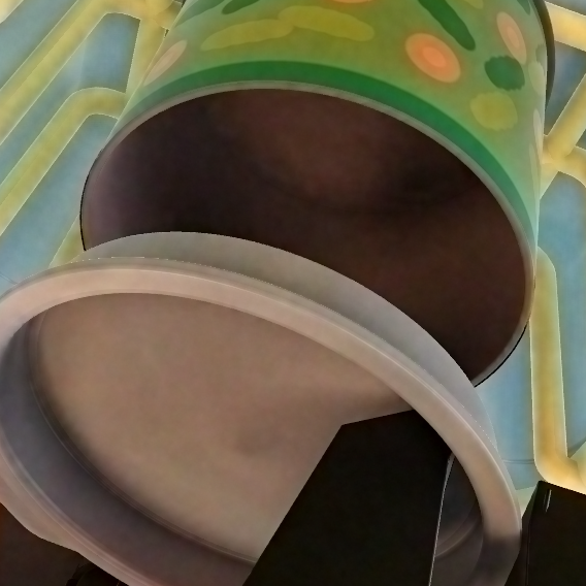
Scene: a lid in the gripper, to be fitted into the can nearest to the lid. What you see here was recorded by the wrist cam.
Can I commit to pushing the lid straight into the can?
Not yet. Swing the lid's rear end 5° right, pivoting on its leading end. Then push it straight in.

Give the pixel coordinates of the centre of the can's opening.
(297, 274)

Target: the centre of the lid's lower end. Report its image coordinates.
(250, 419)

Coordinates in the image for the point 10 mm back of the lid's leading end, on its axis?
(222, 486)

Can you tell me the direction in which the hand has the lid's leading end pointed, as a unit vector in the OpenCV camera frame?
[0.32, -0.63, 0.71]

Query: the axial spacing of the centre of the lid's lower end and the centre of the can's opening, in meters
0.0261 m

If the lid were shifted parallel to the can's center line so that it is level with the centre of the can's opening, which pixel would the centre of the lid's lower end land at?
(295, 271)
